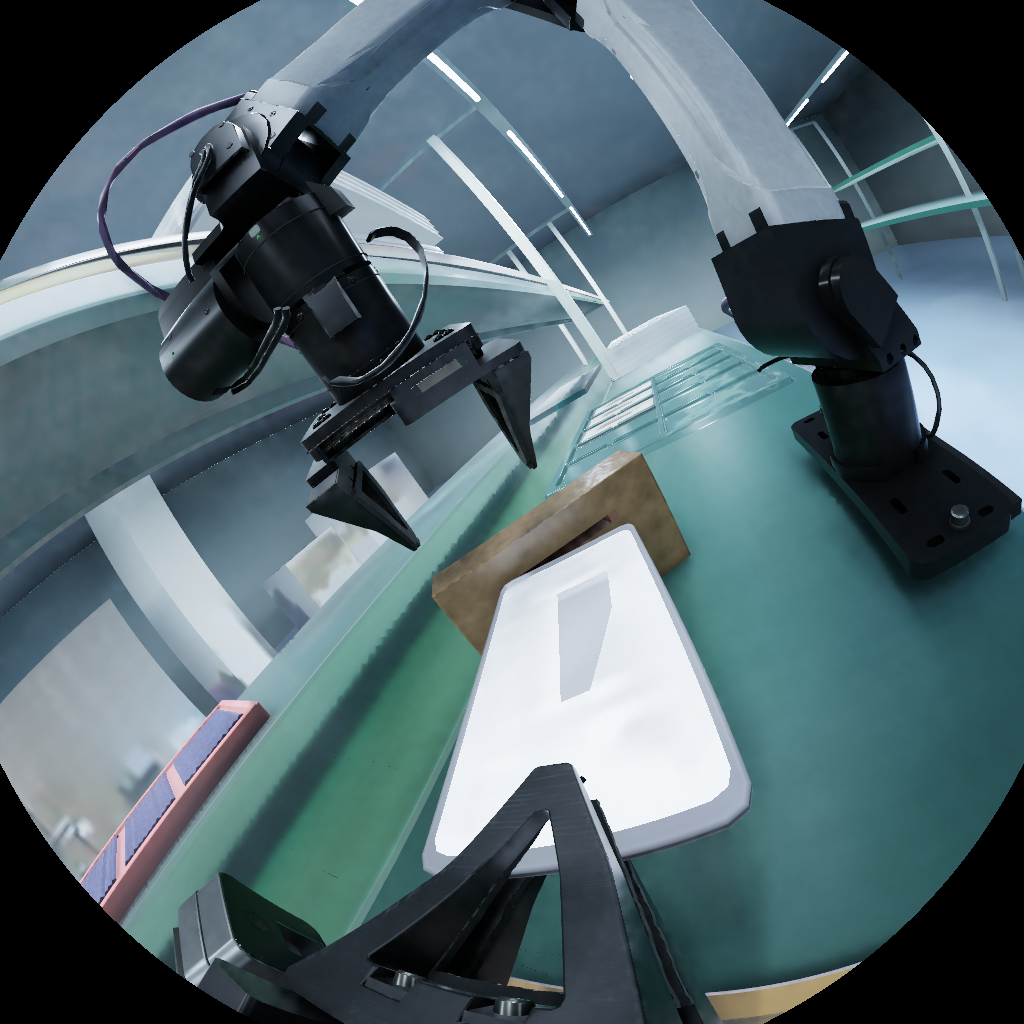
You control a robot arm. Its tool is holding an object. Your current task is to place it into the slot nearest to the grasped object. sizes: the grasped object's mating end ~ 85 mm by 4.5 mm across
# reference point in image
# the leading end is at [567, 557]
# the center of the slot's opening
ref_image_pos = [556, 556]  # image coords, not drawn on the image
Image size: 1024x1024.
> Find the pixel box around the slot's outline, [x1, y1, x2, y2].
[497, 514, 612, 597]
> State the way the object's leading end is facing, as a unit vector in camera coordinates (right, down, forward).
[0.11, -0.30, 0.95]
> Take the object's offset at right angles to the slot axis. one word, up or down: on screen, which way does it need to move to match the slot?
down
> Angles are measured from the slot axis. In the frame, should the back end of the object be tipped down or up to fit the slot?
up
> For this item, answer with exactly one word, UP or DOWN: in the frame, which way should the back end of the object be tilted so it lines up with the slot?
UP
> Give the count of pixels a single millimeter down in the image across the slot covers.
1.5
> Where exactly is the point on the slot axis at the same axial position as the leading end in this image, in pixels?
[568, 570]
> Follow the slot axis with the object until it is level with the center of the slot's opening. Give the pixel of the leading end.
[554, 544]
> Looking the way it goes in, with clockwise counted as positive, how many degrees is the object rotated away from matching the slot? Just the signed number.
+2
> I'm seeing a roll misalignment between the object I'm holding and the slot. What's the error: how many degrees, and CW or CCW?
2° CW
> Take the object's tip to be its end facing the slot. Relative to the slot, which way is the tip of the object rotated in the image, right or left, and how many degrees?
Right, 16 degrees
